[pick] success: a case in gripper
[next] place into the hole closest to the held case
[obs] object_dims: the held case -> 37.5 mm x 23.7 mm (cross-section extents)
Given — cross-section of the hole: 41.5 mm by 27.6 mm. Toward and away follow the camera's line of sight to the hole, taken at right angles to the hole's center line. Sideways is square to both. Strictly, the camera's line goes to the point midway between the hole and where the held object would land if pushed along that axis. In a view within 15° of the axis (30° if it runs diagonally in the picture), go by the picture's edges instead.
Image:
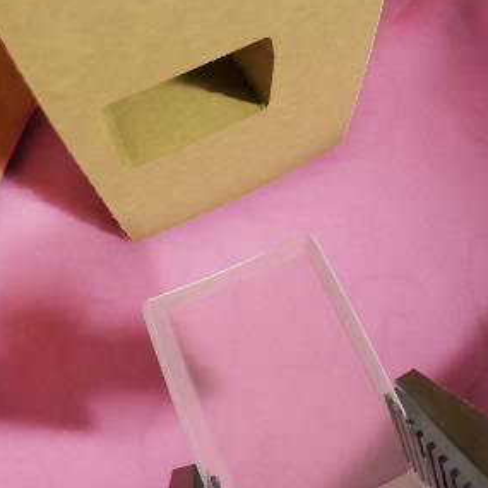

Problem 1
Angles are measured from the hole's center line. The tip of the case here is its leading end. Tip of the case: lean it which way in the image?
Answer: Left
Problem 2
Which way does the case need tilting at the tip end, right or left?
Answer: Left
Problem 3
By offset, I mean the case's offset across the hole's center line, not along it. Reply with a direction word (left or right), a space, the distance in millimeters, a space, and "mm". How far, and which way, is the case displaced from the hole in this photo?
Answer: left 9.7 mm
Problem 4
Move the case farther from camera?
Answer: No
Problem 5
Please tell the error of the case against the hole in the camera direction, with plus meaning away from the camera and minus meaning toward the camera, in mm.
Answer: +13.8 mm
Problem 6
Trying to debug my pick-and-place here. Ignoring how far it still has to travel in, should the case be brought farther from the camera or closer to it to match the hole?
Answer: Closer
